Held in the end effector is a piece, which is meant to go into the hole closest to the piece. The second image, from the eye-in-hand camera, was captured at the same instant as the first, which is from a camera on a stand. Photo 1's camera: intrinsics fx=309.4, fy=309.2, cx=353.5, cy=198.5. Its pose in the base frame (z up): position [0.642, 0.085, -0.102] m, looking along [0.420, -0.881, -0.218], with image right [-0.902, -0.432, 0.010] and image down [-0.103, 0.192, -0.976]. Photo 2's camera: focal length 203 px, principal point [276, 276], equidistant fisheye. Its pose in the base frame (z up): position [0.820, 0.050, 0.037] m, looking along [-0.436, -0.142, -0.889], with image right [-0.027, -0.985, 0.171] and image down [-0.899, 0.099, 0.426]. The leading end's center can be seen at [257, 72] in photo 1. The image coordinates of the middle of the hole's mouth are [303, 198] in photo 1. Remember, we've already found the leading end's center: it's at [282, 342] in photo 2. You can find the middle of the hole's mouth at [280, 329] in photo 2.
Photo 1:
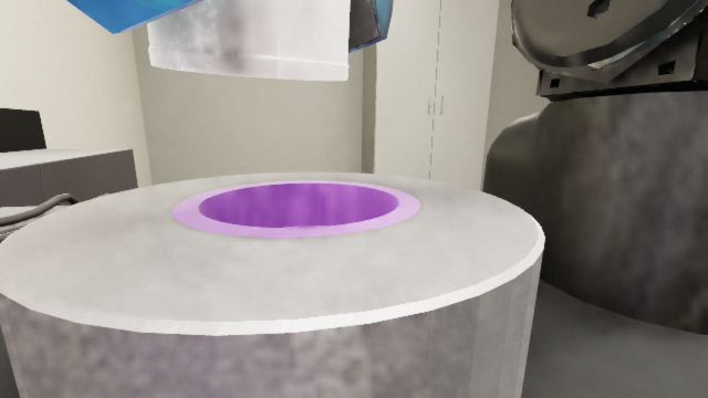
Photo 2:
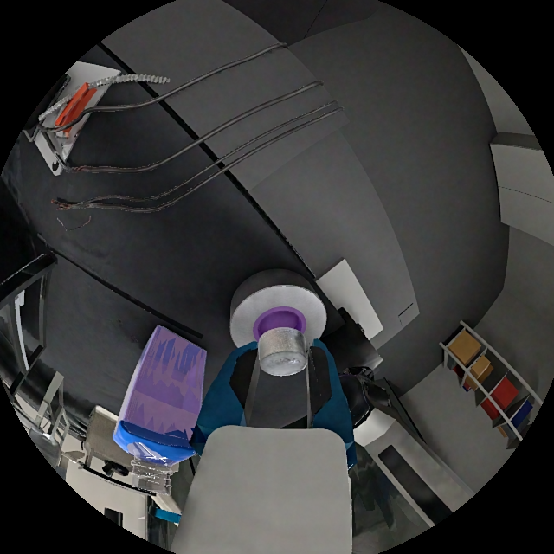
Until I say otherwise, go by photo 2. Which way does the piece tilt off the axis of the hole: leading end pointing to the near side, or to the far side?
near side
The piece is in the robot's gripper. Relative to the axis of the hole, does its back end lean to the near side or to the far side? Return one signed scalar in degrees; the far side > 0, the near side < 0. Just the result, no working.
7
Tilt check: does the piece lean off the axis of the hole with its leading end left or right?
right
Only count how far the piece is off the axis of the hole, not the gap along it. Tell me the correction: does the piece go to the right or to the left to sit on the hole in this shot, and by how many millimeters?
To the right, 1.7 millimeters
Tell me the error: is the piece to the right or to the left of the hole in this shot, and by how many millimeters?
To the left, 1.7 millimeters
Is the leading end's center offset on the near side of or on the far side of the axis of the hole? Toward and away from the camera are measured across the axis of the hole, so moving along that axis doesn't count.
near side
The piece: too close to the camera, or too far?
Too close
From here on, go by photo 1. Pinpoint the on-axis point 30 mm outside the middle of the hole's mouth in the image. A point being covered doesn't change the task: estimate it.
[300, 67]
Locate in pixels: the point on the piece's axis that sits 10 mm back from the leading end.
[255, 22]
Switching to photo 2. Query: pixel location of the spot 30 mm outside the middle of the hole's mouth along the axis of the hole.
[286, 349]
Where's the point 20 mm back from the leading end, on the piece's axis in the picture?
[283, 361]
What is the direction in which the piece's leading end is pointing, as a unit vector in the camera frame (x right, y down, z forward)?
[-0.04, -0.56, 0.83]
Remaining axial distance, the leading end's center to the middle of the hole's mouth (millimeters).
28.9 mm
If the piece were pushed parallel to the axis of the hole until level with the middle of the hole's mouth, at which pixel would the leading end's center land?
[276, 322]
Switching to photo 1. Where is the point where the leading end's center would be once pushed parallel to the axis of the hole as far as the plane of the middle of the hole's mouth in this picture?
[264, 197]
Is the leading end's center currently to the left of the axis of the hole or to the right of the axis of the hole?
left
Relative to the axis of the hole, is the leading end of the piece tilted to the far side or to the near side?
far side
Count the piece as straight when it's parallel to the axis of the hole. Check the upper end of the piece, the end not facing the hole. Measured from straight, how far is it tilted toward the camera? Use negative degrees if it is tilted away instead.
11°
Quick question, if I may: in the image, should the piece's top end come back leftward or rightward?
It should come back 2° leftward.
